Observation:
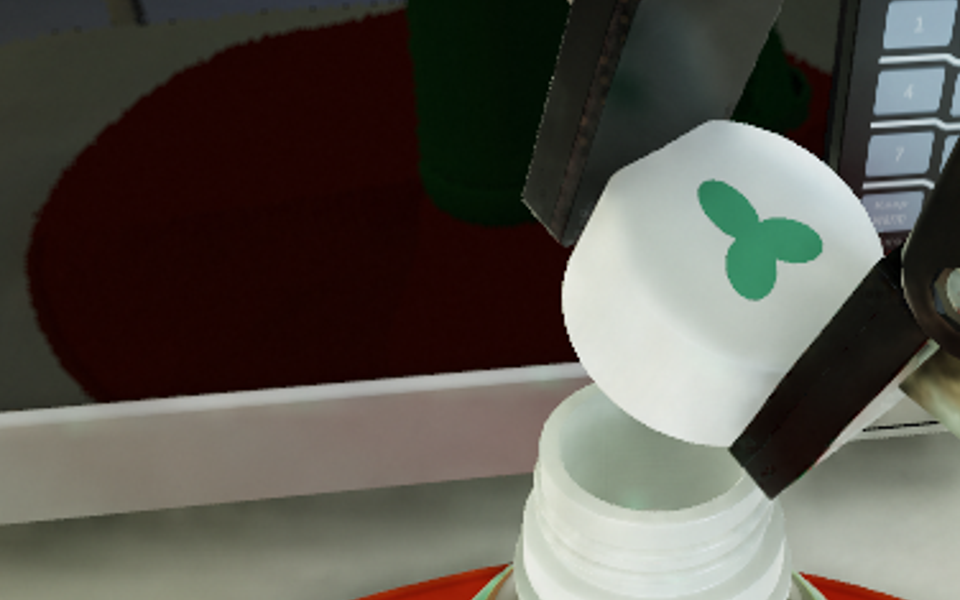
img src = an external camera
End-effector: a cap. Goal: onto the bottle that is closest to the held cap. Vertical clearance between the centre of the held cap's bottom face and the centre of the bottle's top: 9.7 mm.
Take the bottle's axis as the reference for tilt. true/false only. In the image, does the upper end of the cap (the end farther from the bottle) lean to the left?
false
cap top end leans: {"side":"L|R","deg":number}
{"side":"R","deg":19}
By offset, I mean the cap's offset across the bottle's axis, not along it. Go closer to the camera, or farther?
Closer.
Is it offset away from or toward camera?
Away
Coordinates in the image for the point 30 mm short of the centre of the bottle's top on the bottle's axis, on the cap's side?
(661, 200)
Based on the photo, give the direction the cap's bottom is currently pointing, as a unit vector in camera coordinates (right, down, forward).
[-0.33, 0.43, 0.84]
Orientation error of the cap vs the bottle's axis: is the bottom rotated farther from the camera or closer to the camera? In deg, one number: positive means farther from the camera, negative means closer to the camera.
19
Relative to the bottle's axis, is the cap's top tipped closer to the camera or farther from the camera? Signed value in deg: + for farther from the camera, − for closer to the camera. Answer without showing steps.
-19
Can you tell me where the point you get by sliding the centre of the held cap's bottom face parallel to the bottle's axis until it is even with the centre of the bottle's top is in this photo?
(692, 393)
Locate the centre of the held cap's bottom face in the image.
(695, 324)
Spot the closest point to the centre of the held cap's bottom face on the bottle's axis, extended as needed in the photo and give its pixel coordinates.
(657, 372)
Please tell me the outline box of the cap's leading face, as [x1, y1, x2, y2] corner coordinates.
[559, 208, 823, 449]
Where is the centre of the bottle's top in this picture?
(656, 442)
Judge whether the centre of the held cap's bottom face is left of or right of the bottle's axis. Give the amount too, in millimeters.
right, 3.9 mm
